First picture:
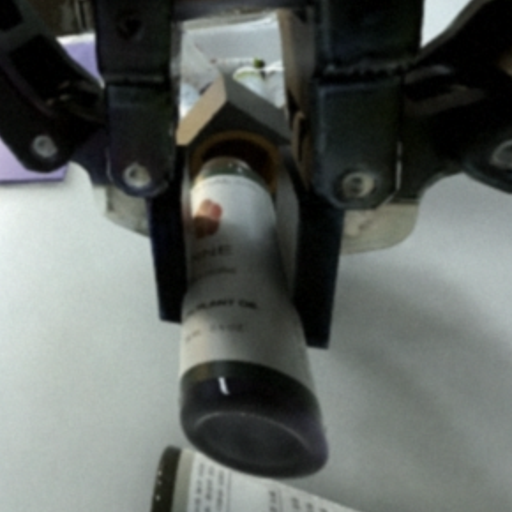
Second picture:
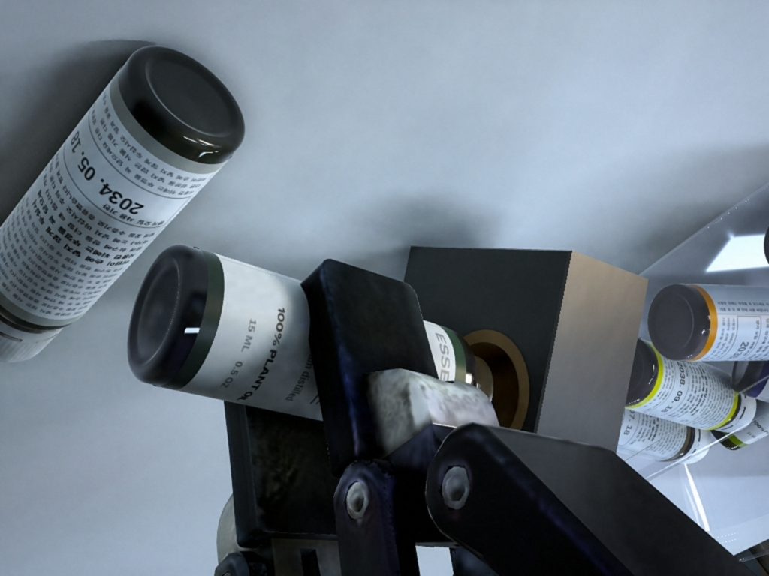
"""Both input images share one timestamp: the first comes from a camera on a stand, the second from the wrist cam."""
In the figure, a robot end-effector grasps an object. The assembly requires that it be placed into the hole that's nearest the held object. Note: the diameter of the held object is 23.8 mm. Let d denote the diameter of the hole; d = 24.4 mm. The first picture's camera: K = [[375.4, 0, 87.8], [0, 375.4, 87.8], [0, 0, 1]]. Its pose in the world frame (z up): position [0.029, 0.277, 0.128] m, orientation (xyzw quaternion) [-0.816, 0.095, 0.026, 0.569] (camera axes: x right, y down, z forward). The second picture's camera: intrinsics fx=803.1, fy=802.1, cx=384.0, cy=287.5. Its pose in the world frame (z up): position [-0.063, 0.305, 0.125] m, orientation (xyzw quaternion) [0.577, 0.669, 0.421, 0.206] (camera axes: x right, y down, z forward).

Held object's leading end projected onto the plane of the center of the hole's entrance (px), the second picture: [491, 397]
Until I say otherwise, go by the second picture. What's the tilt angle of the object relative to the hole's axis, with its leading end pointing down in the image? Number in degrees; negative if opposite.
3.1
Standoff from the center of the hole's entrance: 8 mm
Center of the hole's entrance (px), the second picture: [477, 396]
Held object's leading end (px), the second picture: [466, 392]
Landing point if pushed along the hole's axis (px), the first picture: [224, 163]
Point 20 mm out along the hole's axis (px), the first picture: [241, 207]
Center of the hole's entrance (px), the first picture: [235, 169]
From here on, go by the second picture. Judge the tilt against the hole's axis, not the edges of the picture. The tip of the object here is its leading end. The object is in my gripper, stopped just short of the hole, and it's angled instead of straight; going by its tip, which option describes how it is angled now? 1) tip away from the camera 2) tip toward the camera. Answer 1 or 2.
2
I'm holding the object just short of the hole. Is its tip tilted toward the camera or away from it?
Toward the camera.
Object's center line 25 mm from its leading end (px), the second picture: [372, 367]
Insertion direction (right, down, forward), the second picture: [0.78, 0.21, 0.59]
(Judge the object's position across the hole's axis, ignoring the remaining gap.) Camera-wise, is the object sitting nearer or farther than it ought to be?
nearer
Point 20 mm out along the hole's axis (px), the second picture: [408, 383]
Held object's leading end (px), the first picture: [225, 176]
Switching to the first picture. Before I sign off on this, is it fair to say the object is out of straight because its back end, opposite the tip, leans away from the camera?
Yes
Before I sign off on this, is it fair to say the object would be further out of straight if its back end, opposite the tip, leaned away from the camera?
Yes
